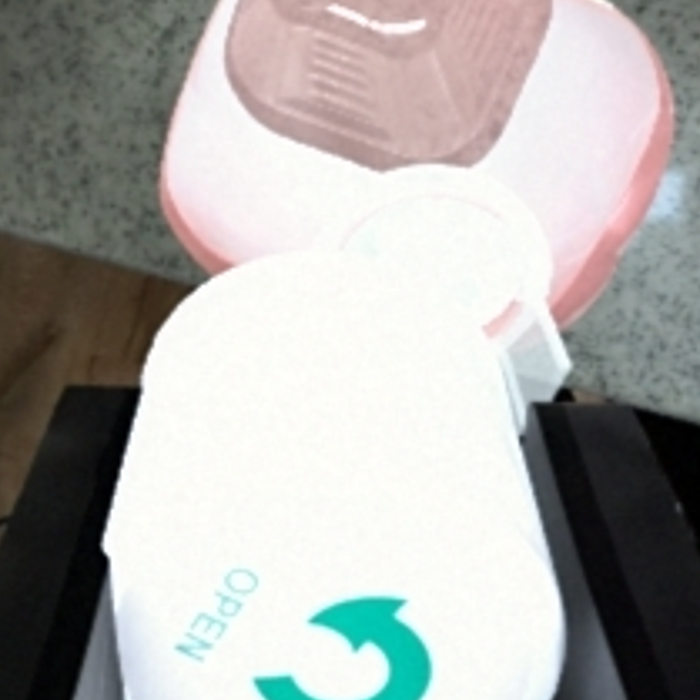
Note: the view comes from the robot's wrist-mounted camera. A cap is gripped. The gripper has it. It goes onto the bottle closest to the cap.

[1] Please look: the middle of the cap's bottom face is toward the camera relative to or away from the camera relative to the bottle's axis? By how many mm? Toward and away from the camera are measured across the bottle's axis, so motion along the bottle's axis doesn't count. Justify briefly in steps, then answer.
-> Leading end at x=321, y=405, bottle at x=459, y=365
Gap along the axis ≈ 22.3 mm
Pushed straight on, it lands at x=325, y=273
Its miss has a component of 103.2 px toward the camera
Scale that way ≈ 7.66 px/mm
Offset = 103.2 / 7.66 = 13.5 mm
Answer: 13.5 mm toward
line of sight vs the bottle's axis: 37°
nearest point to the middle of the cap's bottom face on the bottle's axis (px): x=493, y=518
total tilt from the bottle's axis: 0°
